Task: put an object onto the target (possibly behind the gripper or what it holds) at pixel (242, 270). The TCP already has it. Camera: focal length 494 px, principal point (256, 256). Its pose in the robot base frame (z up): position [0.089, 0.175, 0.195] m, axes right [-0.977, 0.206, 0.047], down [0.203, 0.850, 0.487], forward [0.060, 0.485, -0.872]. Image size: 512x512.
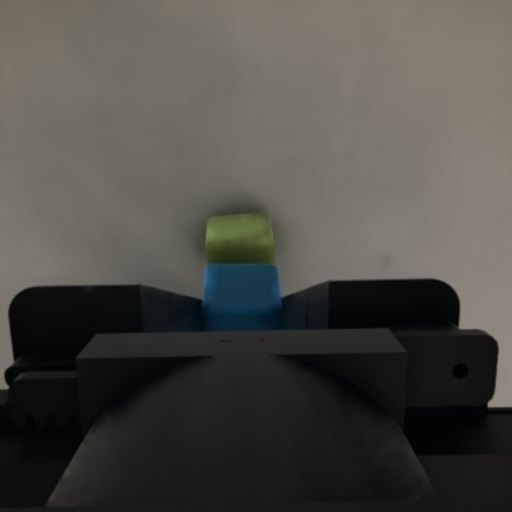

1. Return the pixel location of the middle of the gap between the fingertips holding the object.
(248, 311)
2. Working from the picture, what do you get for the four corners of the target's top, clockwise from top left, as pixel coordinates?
(206, 245), (272, 239), (275, 293), (213, 299)
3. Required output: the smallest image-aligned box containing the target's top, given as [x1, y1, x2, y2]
[206, 239, 275, 299]
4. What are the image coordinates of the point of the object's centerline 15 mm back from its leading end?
(241, 315)
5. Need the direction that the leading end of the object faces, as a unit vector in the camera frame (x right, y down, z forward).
[-0.03, -0.56, 0.83]
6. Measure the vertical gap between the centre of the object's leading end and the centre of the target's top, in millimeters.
11
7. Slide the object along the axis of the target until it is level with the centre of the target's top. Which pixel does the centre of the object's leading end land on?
(240, 274)
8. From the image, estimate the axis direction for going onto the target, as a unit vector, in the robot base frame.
[0.00, 0.00, -1.00]
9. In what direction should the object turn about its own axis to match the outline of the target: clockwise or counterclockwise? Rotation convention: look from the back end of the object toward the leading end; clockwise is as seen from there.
Counterclockwise
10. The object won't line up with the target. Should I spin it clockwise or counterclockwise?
Spin it 6° counterclockwise.
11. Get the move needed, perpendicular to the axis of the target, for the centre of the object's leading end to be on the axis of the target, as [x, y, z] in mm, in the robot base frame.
[-0.8, -1.6, 0.0]
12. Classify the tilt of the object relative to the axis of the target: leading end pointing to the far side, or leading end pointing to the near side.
Near side
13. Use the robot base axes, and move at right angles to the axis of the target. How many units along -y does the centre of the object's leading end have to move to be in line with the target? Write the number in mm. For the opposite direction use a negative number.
2
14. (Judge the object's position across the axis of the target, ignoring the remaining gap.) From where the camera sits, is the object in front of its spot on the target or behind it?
behind
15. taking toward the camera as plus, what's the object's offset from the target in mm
-2 mm
